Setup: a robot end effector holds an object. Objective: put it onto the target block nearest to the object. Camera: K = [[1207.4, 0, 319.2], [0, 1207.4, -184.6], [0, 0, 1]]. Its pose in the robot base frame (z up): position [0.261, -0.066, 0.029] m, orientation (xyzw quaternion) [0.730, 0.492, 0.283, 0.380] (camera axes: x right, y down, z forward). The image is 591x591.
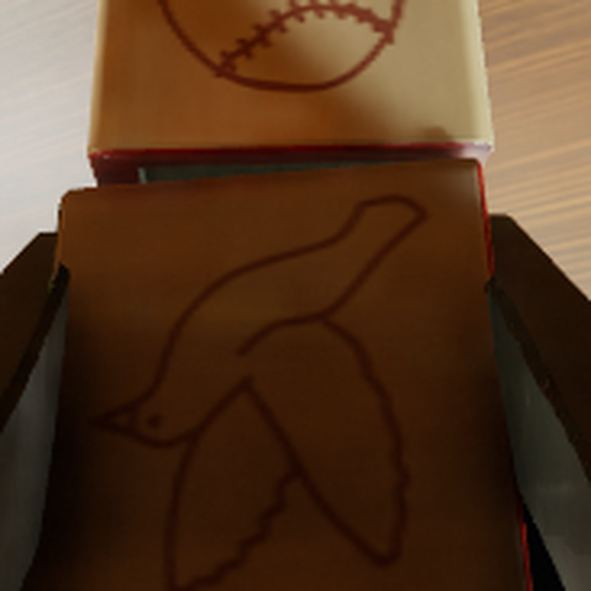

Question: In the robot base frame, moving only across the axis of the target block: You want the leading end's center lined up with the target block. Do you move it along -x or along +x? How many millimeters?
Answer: 0.5 mm -x
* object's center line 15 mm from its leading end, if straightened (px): (301, 448)
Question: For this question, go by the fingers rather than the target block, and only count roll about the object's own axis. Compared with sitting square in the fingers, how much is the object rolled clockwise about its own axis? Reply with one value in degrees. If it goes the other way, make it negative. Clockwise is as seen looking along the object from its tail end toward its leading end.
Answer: -8.3
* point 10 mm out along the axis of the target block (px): (290, 338)
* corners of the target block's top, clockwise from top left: (81, 154), (501, 145), (445, 248), (118, 257)
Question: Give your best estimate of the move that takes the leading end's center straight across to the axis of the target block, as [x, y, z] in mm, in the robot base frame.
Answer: [-0.5, -0.5, 0.0]
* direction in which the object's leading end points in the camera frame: [-0.03, -0.76, 0.65]
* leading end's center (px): (296, 241)
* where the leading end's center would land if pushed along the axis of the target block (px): (295, 208)
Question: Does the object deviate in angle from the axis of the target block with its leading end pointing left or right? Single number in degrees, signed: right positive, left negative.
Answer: 0.8
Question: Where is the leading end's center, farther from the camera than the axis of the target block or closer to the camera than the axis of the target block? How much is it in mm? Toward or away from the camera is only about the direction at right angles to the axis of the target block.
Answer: 0.3 mm farther
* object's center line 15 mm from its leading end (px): (298, 444)
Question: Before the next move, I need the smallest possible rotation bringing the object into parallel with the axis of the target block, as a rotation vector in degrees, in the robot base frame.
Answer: [2, 7, 0]
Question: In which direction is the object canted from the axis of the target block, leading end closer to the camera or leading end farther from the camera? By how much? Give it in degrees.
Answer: 6.8 degrees farther
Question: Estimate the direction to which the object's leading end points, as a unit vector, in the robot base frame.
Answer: [0.12, -0.03, -0.99]
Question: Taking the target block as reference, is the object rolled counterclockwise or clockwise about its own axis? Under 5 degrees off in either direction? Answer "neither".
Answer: counterclockwise
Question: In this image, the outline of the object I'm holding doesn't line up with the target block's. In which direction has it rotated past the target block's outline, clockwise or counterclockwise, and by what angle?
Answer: Counterclockwise, 10.0°.
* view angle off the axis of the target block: 74.4 degrees
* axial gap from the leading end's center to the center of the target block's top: 2.6 mm
